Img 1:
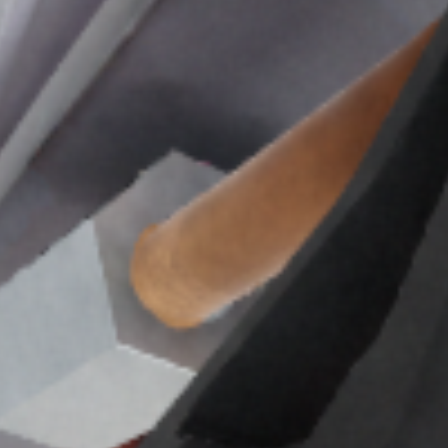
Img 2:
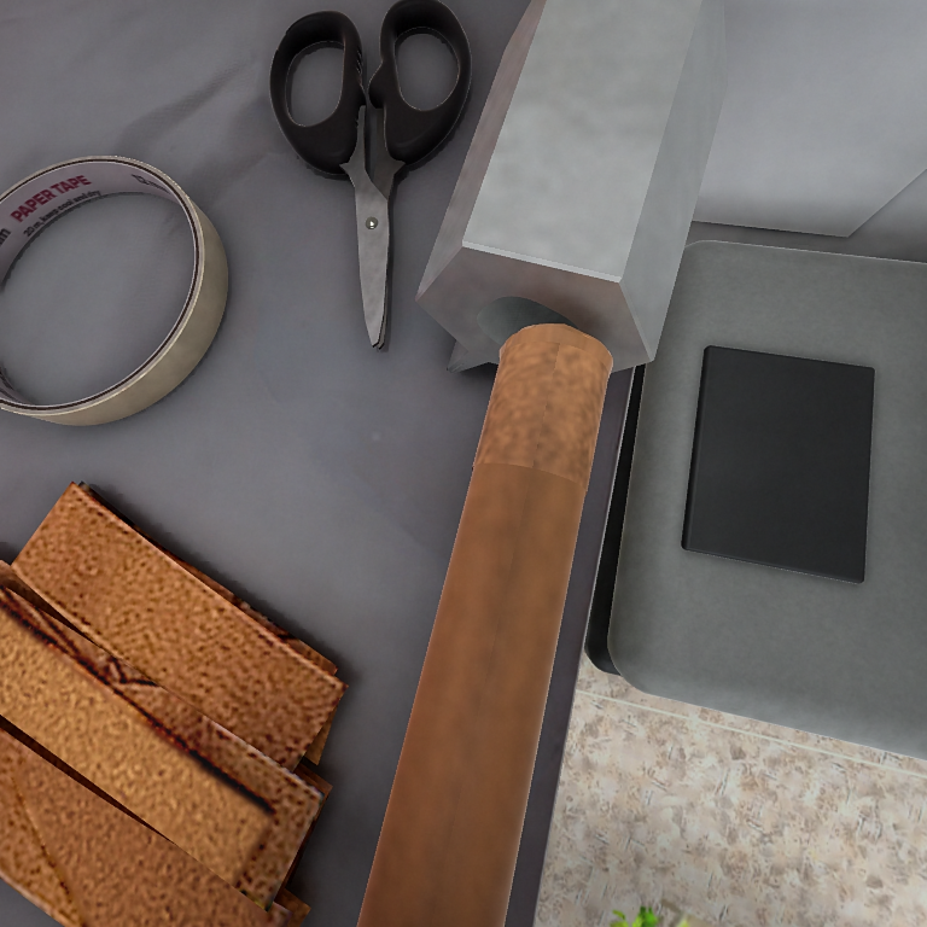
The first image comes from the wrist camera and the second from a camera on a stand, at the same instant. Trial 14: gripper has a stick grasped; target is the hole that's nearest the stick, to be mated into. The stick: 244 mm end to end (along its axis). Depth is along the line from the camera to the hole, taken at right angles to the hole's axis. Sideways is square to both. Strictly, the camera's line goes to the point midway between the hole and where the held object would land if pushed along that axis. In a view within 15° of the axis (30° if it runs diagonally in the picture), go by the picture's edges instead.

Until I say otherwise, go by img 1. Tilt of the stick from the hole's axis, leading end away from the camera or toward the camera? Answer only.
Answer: away
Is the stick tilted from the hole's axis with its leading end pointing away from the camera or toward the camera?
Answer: away
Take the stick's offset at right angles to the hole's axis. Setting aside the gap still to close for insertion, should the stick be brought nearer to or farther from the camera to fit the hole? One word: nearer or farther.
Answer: farther
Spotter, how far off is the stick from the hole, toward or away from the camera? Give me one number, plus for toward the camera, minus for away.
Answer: +8.8 mm
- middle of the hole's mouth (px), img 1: (201, 264)
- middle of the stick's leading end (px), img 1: (178, 274)
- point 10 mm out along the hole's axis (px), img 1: (226, 247)
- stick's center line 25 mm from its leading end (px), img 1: (235, 237)
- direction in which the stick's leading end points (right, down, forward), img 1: [-0.52, 0.42, 0.74]
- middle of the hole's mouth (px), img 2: (529, 330)
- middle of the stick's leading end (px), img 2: (556, 353)
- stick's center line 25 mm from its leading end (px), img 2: (525, 495)
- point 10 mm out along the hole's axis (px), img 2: (513, 379)
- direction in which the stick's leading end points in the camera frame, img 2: [0.25, -0.94, 0.23]
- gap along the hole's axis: 6.0 mm
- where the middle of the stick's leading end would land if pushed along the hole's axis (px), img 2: (566, 321)
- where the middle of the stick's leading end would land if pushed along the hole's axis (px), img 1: (164, 284)
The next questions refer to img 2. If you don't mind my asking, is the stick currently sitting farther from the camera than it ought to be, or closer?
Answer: closer
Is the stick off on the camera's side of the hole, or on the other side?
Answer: the camera's side
